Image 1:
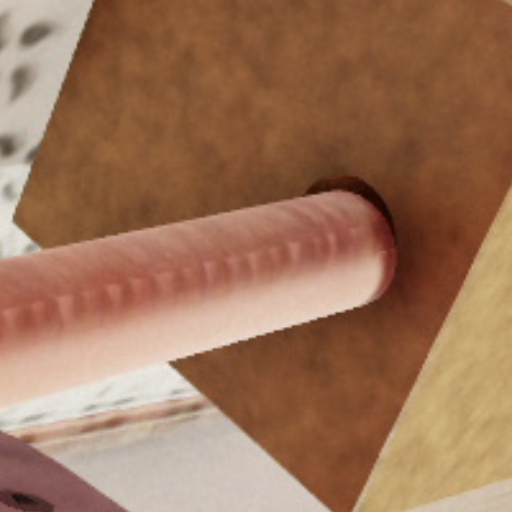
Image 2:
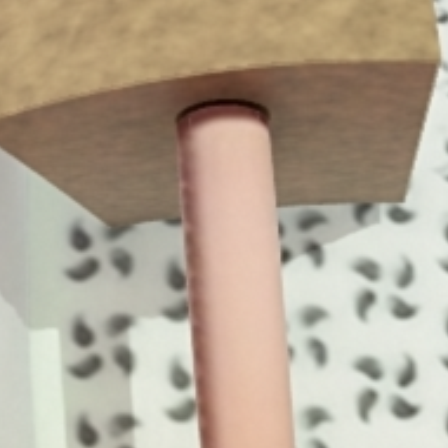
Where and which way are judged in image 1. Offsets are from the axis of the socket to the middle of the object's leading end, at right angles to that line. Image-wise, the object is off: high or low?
Low
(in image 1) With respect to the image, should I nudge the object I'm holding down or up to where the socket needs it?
up
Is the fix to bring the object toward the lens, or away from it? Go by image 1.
Away from the lens, 1.9 mm.
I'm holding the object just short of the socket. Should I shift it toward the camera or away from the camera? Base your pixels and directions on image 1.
I should shift it away from the camera.
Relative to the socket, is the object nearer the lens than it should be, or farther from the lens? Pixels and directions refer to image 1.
Nearer
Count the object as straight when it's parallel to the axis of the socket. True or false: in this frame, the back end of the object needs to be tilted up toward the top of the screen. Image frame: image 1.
True
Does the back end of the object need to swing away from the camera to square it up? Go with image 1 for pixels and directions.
Yes
